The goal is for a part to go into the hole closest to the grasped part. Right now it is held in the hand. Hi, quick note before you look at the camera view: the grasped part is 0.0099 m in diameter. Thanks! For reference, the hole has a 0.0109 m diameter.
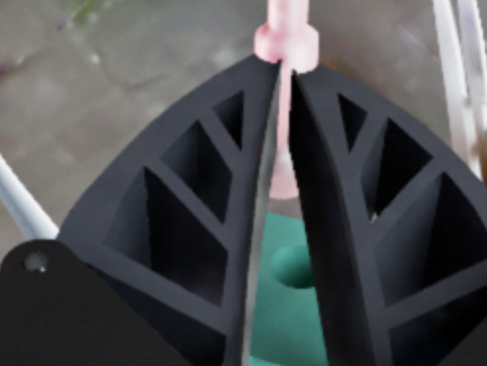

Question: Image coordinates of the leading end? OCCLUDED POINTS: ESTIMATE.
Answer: (280, 180)
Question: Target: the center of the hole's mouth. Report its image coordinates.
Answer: (299, 266)
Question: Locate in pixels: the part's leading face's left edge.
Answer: (251, 178)
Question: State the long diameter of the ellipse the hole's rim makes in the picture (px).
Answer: 61 px
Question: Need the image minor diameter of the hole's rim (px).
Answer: 44 px
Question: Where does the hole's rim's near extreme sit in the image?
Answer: (297, 288)
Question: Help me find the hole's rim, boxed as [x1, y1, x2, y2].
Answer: [269, 245, 329, 289]
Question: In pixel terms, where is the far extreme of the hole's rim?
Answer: (300, 245)
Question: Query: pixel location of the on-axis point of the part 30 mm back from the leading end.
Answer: (287, 29)
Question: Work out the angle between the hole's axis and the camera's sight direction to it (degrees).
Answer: 45°
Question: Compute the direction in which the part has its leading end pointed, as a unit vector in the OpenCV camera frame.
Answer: [-0.02, 0.83, 0.55]
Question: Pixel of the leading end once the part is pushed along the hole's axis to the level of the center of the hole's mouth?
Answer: (275, 252)
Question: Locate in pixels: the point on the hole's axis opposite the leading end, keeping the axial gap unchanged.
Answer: (306, 193)
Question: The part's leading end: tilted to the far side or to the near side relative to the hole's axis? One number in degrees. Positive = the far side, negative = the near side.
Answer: -1
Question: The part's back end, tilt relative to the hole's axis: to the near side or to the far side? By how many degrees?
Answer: far side, 1°
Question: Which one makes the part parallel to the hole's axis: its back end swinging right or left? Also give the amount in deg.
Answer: right, 1°
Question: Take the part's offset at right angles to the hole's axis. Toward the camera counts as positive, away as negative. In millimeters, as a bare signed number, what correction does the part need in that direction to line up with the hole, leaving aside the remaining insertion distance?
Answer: 3
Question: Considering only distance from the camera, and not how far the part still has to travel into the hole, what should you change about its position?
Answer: Move it closer to the camera
